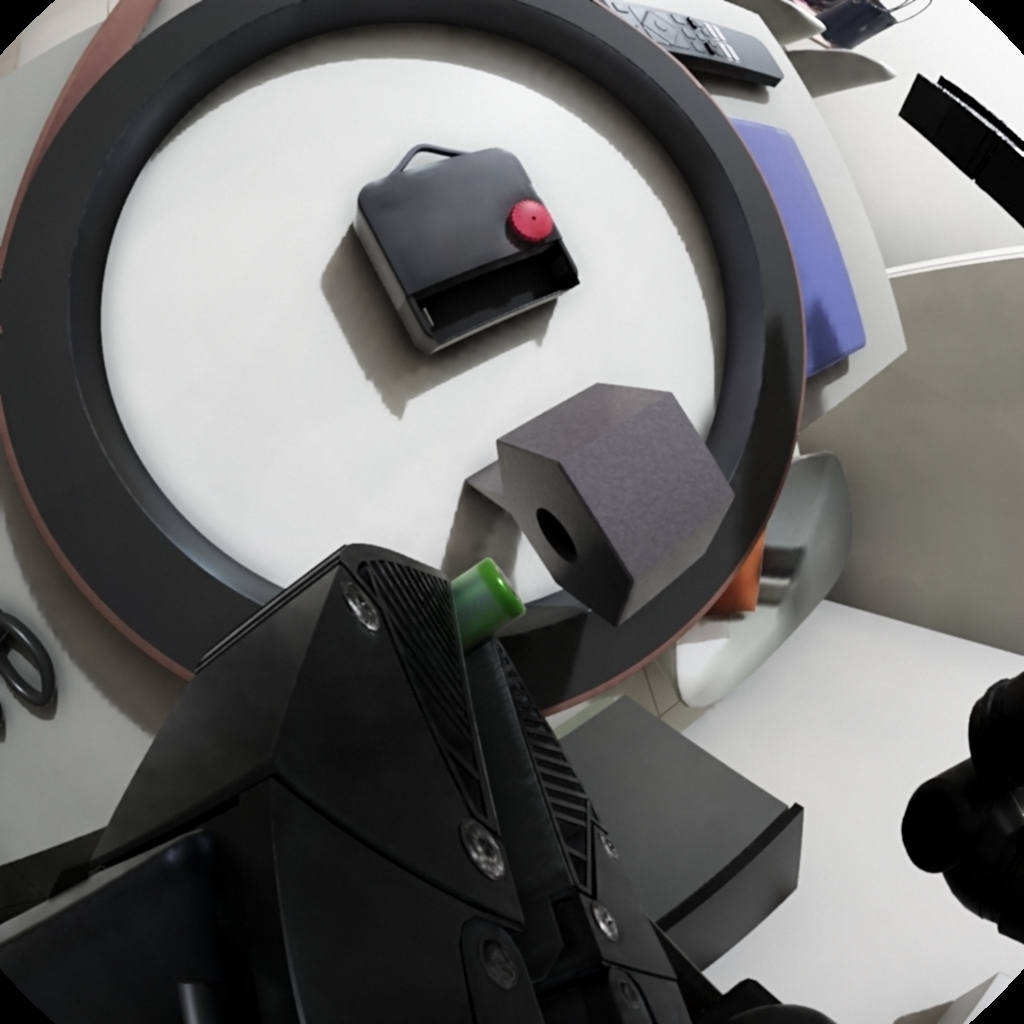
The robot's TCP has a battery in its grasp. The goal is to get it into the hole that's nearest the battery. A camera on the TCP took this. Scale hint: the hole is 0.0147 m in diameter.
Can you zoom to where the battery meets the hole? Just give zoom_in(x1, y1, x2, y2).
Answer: zoom_in(420, 470, 640, 690)
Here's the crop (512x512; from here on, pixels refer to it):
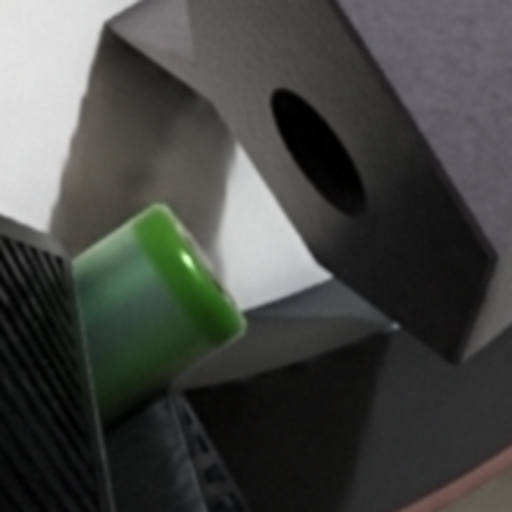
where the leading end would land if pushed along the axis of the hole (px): [341, 170]
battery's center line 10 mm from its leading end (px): [115, 325]
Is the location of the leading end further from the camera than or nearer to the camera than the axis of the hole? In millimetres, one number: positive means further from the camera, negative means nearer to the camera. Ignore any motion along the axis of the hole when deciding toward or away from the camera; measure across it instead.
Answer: -3
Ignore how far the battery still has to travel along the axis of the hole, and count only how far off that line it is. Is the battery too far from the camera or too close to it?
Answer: Too close to the camera, by 3 mm.
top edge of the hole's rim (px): [273, 90]
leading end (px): [207, 263]
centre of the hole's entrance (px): [317, 154]
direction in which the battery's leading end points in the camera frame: [0.82, -0.57, 0.03]
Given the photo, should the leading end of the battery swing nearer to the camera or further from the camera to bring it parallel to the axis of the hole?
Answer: further
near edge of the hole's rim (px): [338, 138]
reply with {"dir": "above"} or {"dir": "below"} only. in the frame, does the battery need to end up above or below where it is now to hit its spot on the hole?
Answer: {"dir": "above"}
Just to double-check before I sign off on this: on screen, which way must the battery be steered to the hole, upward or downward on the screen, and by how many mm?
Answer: Upward, 3 mm
